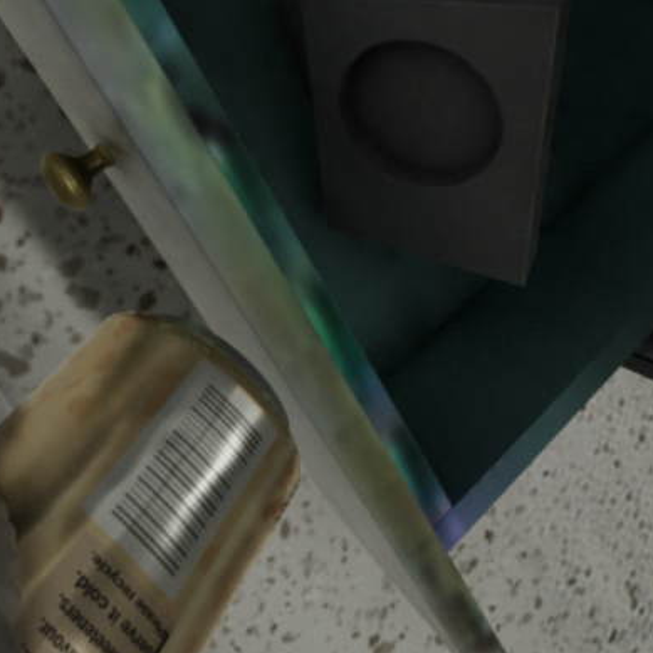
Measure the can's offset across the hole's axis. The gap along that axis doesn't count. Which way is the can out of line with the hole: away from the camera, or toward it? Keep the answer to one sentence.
It is out of line away from the camera.
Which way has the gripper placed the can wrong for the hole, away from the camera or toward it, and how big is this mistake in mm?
Away from the camera, 4.2 mm.
